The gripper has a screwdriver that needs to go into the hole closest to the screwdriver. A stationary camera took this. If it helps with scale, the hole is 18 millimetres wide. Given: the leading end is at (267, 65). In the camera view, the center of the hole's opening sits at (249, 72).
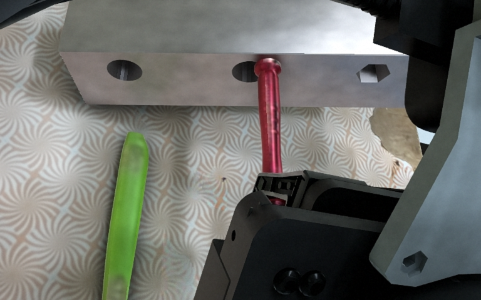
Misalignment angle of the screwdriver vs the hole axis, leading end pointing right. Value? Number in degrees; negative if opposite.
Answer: -1
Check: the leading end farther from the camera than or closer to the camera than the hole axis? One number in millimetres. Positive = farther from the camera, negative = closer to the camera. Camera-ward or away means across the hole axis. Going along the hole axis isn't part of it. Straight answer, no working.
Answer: -6.5
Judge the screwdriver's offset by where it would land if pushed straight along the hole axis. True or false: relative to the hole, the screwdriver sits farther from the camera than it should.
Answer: False
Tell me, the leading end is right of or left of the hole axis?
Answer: Right
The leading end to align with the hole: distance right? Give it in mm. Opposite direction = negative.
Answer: -9.4
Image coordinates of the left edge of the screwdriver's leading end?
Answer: (254, 65)
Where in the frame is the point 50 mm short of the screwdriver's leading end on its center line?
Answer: (271, 152)
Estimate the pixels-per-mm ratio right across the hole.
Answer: 1.9
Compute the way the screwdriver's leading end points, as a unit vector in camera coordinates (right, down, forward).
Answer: [-0.01, -0.88, 0.48]
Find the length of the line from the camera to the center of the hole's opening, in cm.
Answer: 24.5 cm
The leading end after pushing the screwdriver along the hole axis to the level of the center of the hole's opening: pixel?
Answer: (267, 63)
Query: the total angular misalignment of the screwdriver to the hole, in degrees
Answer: 2°
